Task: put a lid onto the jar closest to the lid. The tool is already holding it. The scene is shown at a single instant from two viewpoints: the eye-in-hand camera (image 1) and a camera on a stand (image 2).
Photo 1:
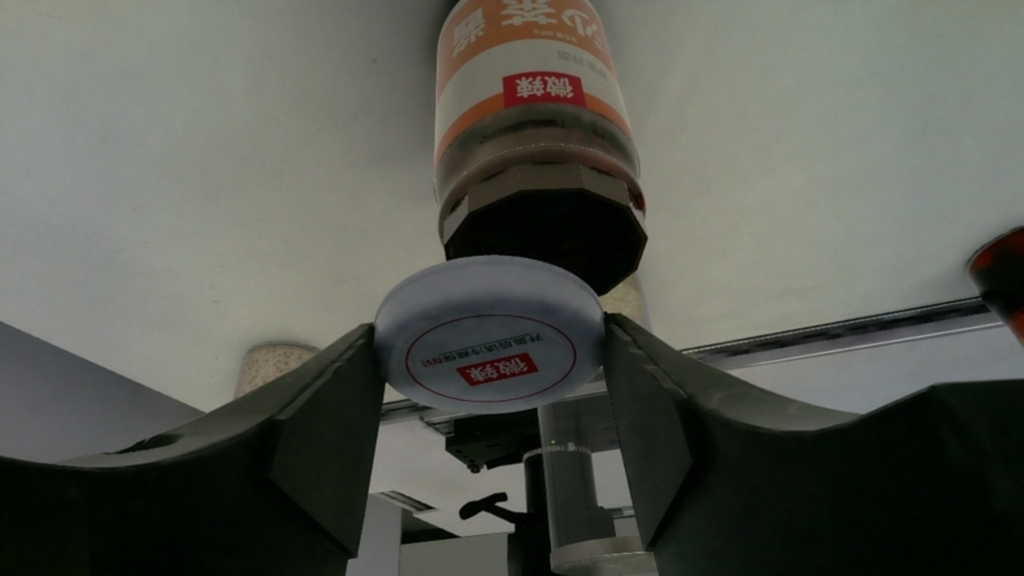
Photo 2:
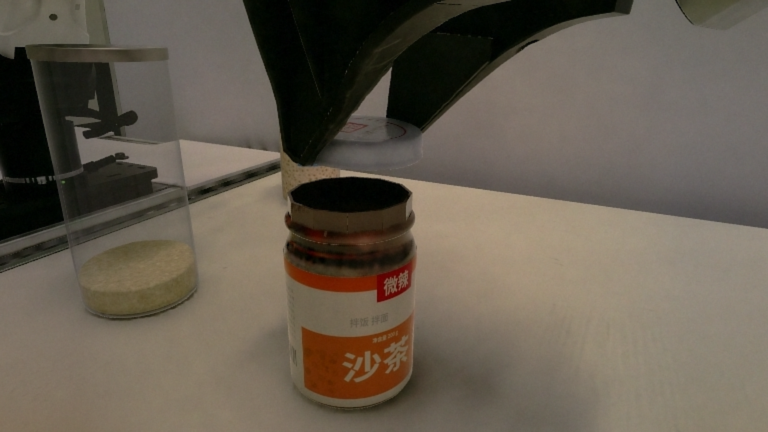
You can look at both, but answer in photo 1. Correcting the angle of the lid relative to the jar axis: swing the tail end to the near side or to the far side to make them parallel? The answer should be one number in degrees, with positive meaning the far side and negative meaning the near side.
4
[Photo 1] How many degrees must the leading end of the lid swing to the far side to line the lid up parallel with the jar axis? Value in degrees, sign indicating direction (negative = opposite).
-4
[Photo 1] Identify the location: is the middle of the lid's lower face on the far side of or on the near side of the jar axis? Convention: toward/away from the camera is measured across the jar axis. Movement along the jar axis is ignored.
far side
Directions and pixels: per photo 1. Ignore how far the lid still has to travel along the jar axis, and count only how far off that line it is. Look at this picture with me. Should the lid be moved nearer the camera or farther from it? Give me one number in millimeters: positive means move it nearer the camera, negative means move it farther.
+11.2 mm
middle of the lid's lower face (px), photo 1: (490, 329)
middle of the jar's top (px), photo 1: (544, 258)
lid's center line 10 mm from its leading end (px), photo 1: (491, 360)
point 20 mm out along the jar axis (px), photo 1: (552, 321)
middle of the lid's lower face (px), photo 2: (356, 150)
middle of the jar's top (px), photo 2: (350, 192)
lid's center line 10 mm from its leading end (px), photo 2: (357, 129)
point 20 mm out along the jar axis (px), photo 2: (349, 148)
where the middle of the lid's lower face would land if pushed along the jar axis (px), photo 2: (357, 180)
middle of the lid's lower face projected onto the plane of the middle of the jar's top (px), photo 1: (488, 286)
